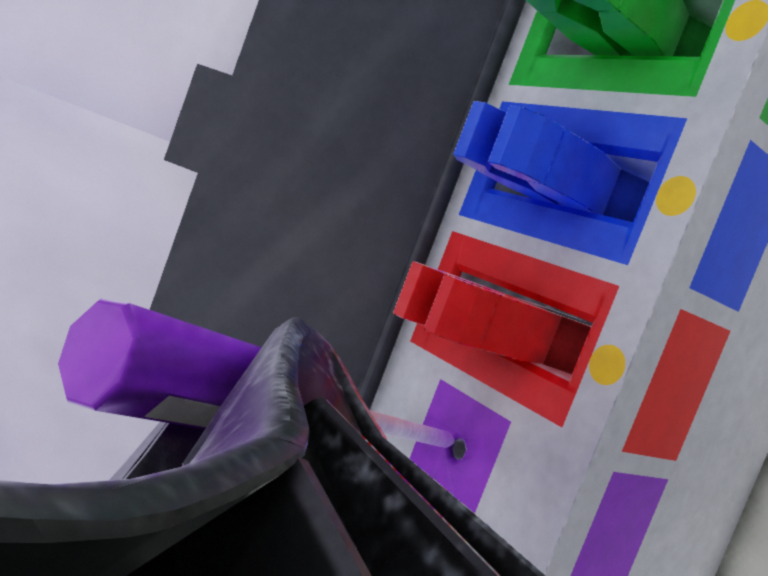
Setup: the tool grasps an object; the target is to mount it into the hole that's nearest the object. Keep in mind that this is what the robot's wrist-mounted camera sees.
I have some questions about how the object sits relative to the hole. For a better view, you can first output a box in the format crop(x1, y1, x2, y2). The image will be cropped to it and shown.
crop(340, 380, 500, 540)
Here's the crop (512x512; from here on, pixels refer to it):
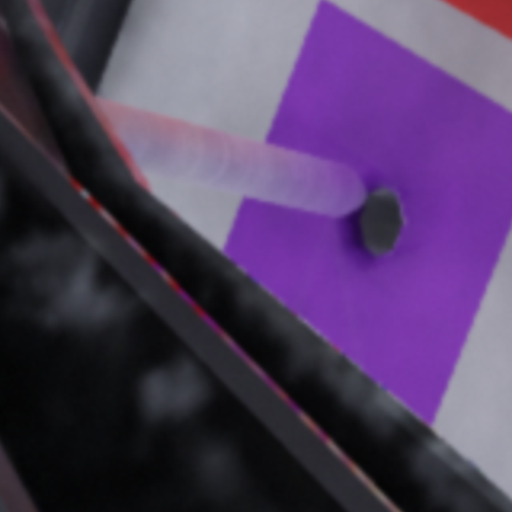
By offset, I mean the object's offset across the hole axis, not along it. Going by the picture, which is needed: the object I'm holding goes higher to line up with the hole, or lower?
lower
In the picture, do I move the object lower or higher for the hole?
Move it lower in the picture.
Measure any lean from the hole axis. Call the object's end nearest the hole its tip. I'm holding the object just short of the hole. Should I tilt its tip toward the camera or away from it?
Toward the camera.
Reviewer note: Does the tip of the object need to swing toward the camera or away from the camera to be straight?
The tip needs to swing 19° toward the camera.
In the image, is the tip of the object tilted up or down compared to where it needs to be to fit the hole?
down
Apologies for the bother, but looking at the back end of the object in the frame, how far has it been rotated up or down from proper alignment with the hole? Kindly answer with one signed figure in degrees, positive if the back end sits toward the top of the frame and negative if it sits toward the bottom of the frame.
+2°
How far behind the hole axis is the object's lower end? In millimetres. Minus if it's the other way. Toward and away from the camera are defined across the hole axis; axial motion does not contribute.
-2
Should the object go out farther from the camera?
Yes
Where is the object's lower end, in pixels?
x=354, y=194
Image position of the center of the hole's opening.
x=365, y=219
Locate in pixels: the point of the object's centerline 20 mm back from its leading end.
x=263, y=171
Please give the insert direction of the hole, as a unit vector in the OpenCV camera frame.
[0.75, 0.24, 0.61]
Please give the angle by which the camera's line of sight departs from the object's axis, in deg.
25
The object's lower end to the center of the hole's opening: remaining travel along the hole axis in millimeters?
4 mm
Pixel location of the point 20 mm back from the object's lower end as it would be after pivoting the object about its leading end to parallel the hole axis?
x=204, y=172
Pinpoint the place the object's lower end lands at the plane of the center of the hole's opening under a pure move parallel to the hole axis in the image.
x=382, y=198
